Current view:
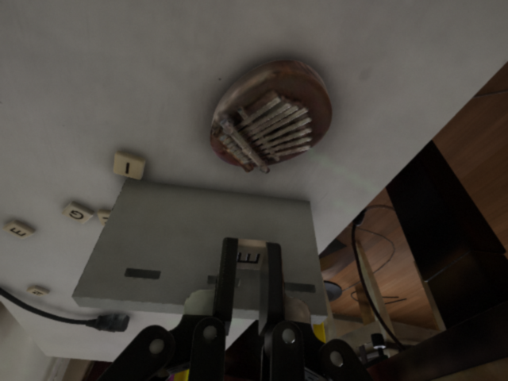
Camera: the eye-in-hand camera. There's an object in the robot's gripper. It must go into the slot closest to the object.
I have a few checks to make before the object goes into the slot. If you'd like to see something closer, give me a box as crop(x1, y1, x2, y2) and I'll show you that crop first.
crop(190, 220, 290, 320)
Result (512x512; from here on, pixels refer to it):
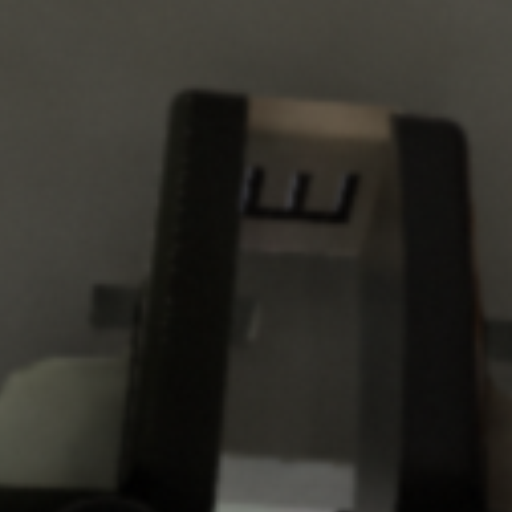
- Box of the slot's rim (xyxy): [86, 283, 259, 341]
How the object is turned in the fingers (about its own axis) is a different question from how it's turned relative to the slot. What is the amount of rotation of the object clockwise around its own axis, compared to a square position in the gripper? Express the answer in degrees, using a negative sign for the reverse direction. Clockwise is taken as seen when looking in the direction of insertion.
-2
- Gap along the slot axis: 24.2 mm
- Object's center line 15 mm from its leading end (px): (305,145)
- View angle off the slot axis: 25°
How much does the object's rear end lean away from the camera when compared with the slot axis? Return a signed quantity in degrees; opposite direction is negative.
+8
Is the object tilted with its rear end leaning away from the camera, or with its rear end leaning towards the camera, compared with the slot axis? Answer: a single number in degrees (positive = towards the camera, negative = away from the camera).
-8
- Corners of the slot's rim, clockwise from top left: (92,283), (259,298), (256,341), (86,326)
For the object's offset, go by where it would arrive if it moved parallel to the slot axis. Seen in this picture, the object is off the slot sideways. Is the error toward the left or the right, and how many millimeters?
Toward the right, 10.0 mm
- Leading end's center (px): (284,236)
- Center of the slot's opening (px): (174,312)
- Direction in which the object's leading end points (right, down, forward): [-0.15, 0.77, 0.62]
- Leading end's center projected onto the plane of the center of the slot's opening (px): (256,335)
